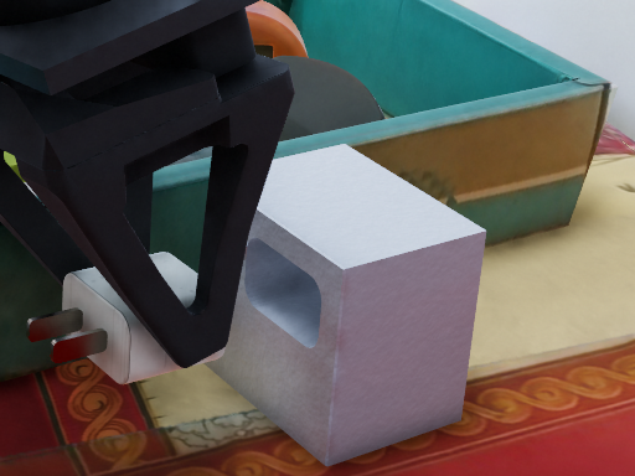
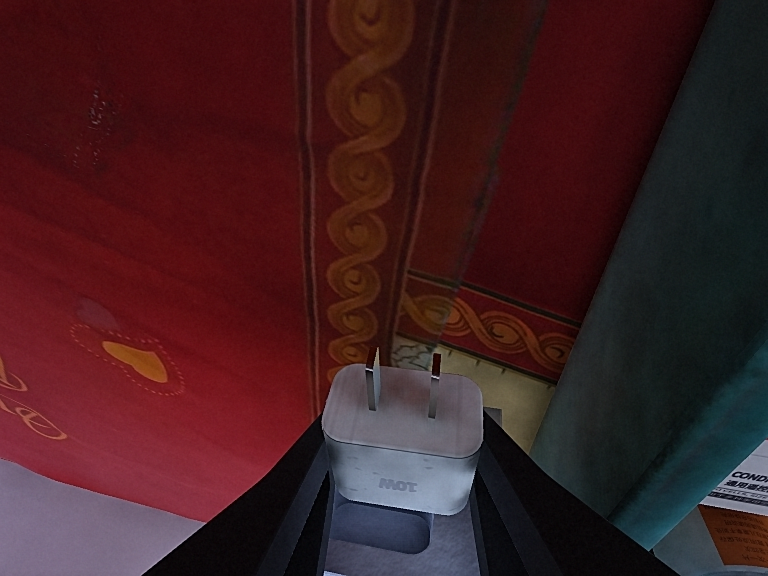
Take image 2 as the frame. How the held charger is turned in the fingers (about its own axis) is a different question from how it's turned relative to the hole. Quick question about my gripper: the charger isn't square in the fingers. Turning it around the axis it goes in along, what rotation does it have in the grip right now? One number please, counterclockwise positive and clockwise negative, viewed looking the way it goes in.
-8°

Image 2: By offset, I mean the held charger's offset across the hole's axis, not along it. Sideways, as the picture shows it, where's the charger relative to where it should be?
Too far right
